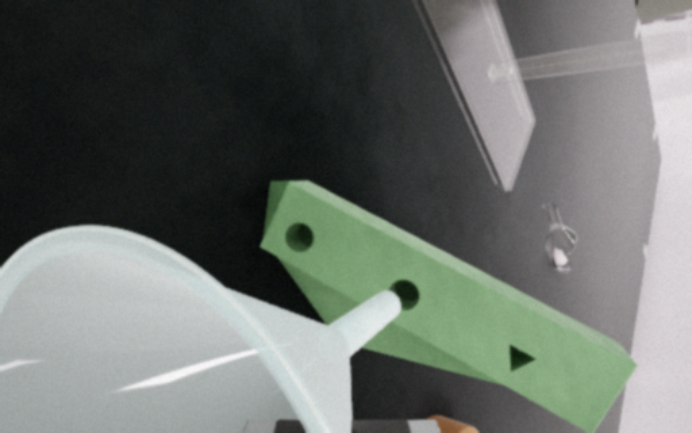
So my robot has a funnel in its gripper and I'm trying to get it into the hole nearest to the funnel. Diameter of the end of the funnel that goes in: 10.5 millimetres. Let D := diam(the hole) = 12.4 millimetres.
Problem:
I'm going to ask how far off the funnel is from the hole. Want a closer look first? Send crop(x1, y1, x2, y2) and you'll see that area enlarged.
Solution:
crop(330, 230, 470, 370)
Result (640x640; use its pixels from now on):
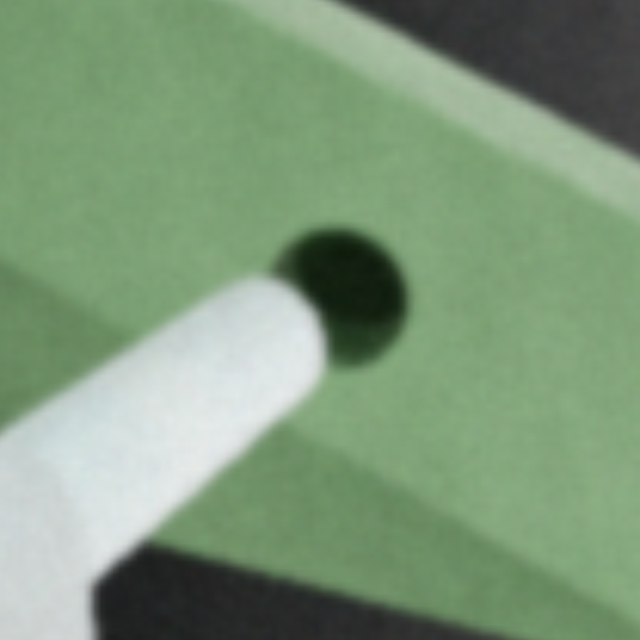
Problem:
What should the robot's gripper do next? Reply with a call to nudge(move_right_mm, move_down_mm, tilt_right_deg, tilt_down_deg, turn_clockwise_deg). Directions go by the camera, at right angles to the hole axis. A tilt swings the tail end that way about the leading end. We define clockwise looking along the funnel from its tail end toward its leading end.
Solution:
nudge(2.3, 2.0, 13, -3, 0)
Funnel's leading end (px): (264, 341)
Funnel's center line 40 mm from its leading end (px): (9, 533)
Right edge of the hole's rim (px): (407, 303)
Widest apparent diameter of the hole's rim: 145 px
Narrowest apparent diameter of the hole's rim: 136 px
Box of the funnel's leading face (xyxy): [204, 277, 325, 405]
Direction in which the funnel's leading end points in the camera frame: [0.47, -0.14, 0.87]
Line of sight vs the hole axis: 17°
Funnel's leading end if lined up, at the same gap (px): (292, 368)
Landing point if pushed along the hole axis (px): (310, 274)
